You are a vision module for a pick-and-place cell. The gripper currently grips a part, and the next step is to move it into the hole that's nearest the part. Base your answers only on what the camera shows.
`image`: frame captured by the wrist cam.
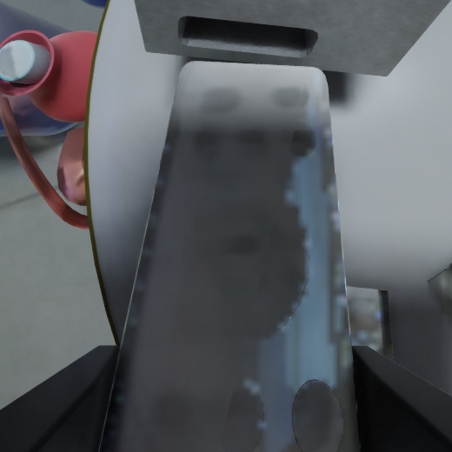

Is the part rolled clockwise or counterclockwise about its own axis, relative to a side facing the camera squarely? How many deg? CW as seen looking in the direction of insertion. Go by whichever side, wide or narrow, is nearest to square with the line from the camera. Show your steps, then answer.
Across its leading end, its midline runs from [188, 69] to [319, 76]
Square to the camera, that would run from [187, 68] to [318, 76]
So it's rolled about 1° counterclockwise
Answer: counterclockwise, 1°
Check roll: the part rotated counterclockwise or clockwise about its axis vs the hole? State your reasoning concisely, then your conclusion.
Across its leading end, its midline runs from [188, 69] to [319, 76]
Matched to the hole, that would run from [187, 65] to [317, 79]
So it's rolled about 6° counterclockwise
Answer: counterclockwise
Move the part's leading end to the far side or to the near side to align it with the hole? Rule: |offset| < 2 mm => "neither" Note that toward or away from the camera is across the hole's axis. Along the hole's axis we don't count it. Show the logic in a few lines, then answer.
Leading end at [253, 72], hole at [247, 38]
Gap along the axis ≈ 11.9 mm
Pushed straight in, it lands at [255, 41]
Its miss has a component of 2.7 px to the far side
Scale that way ≈ 1.77 px/mm
Offset = 2.7 / 1.77 = 1.5 mm
Answer: neither
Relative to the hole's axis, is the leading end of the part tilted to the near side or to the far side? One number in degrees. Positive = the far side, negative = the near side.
1
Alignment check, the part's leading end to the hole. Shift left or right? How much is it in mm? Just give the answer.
left, 2.7 mm
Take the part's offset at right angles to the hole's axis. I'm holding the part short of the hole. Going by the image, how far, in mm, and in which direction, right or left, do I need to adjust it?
2.7 mm, left
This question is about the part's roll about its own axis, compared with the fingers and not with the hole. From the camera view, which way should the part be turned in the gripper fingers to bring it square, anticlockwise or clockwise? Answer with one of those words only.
clockwise
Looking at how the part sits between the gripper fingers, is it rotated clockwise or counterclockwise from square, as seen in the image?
Counterclockwise
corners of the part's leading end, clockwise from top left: [184, 57], [322, 64], [315, 86], [190, 80]
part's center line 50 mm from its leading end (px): [240, 271]
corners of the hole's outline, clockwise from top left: [176, 14], [321, 30], [308, 58], [178, 45]
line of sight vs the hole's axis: 54°
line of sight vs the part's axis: 59°
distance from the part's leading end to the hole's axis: 3.1 mm
